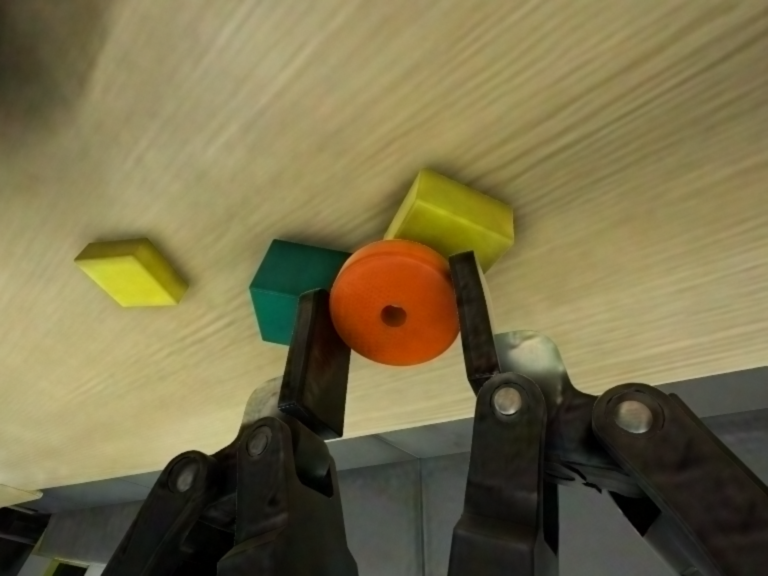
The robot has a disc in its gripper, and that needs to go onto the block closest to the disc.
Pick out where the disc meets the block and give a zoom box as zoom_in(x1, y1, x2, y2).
zoom_in(190, 150, 550, 510)
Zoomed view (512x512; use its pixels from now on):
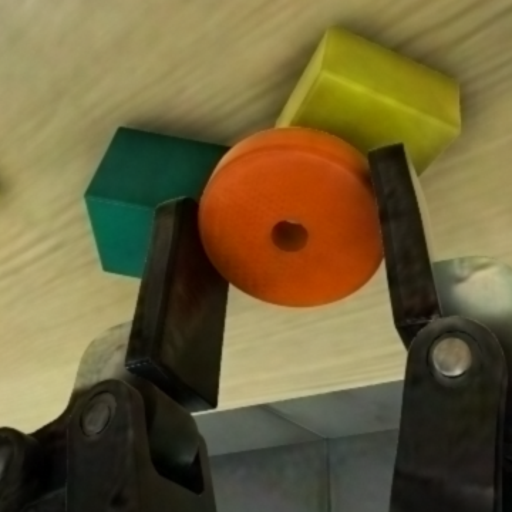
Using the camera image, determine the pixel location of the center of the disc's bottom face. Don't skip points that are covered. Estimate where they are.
(296, 207)
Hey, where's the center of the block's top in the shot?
(356, 153)
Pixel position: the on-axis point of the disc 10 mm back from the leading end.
(290, 234)
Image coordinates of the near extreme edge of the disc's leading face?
(306, 125)
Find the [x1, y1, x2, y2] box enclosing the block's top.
[262, 70, 464, 218]
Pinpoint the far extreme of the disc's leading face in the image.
(287, 278)
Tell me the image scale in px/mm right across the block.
4.8
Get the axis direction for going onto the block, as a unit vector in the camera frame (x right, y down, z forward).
[0.17, -0.75, 0.64]
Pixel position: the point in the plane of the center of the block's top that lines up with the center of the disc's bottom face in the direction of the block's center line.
(304, 164)
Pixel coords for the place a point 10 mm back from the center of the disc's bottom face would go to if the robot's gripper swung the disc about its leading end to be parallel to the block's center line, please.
(289, 246)
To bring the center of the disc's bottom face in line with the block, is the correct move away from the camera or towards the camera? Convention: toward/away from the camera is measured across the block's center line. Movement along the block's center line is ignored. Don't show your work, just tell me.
towards
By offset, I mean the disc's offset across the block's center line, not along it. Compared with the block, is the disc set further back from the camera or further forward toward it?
Further back
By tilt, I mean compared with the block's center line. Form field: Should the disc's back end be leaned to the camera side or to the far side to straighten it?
The back end should be leaned 19.1° to the far side.
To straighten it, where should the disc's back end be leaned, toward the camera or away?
It should be leaned away from the camera.
